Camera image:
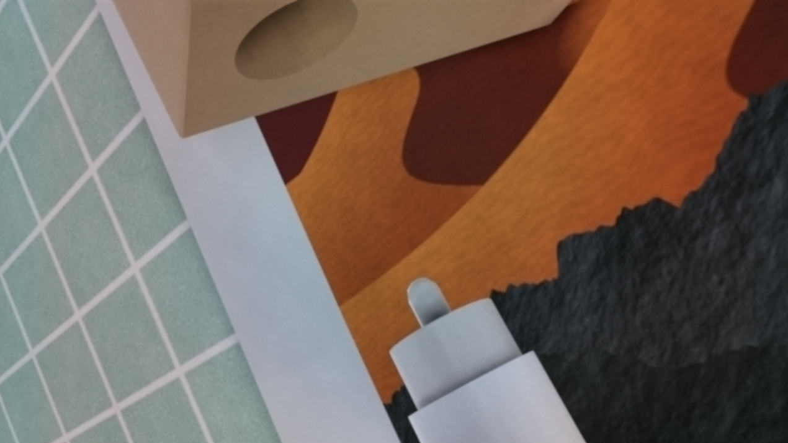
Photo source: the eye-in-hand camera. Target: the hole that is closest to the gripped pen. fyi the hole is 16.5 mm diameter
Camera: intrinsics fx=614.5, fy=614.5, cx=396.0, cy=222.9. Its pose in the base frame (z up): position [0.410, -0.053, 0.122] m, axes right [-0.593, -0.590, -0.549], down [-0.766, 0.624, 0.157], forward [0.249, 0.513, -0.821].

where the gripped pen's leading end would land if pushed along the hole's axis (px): [293, 50]
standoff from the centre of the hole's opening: 3.2 cm
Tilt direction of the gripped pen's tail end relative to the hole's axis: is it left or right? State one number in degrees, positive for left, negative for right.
0
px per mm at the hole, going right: 8.2
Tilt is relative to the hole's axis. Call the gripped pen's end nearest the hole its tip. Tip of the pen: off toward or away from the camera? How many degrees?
Away, 9°
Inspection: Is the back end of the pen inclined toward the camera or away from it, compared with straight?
The back end is inclined 9° toward the camera.
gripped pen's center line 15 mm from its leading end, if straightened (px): [478, 396]
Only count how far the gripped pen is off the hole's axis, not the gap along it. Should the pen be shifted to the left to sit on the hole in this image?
No
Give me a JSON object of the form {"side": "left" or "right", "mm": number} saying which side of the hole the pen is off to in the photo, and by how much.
{"side": "left", "mm": 1}
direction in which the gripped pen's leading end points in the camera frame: [-0.45, -0.84, 0.30]
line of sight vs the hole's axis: 63 degrees
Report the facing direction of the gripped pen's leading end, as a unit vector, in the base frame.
[0.99, -0.11, -0.13]
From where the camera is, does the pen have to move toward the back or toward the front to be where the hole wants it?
front
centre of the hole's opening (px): [297, 39]
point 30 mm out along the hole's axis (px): [414, 255]
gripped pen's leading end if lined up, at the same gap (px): [424, 274]
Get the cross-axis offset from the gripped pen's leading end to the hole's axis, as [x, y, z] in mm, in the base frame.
[-0.4, -1.9, 0.9]
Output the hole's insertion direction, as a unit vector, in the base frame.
[0.98, -0.19, 0.00]
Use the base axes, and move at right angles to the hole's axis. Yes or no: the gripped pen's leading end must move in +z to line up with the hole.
yes
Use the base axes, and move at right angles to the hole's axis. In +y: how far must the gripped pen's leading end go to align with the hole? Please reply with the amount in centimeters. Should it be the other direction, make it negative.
-0.2
